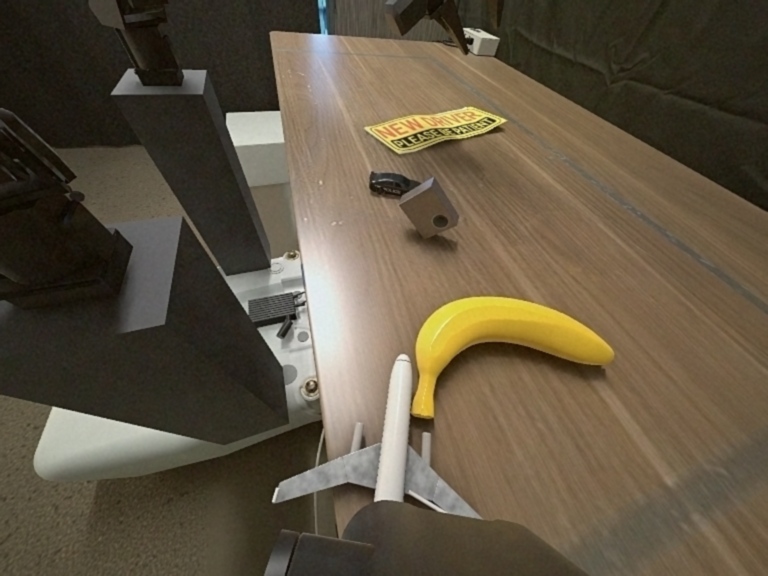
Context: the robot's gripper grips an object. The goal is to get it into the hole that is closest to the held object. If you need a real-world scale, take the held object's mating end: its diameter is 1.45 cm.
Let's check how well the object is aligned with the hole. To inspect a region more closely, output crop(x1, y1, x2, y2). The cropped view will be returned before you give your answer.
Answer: crop(220, 140, 570, 490)
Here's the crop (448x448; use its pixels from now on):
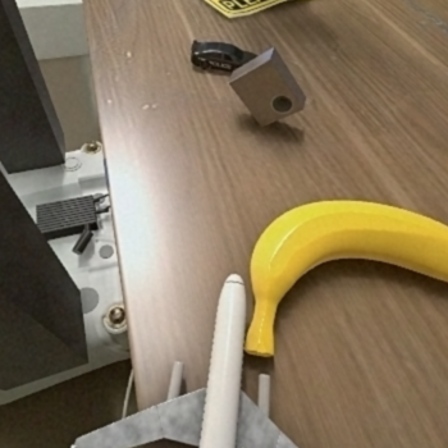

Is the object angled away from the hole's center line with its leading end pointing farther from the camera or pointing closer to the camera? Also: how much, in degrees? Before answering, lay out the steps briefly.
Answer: If it were straight, the object would be seen about 66° from end-on
It's seen about 70° from end-on
Its tail end leans 70 - 66 = 4° farther from the camera, so its leading end points closer to the camera
So: 4° closer

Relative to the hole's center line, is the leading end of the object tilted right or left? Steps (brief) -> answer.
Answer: Leading end at [235, 274]
50 mm back along its center line: [225, 374]
If it were straight, that would be at [209, 368]
The difference has a component of 17.8 px right
At about 2.12 px/mm, that's 17.8 / 2.12 = 8.4 mm
Its tail end leans asin(8.4 / 50) = 10° that way, so its leading end points left
So: Left

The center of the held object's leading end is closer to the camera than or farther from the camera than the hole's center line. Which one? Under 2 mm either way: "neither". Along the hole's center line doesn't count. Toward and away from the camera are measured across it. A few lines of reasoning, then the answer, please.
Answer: Leading end at [235, 274], hole at [282, 104]
Gap along the axis ≈ 151.1 mm
Pushed straight in, it lands at [280, 111]
Its miss has a component of 7.3 px farther from the camera
Scale that way ≈ 1.0 px/mm
Offset = 7.3 / 1.0 = 7.3 mm
So: Farther
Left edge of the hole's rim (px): [272, 102]
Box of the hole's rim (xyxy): [272, 96, 292, 112]
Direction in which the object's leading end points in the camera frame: [0.14, -0.82, 0.55]
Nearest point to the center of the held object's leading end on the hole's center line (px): [236, 268]
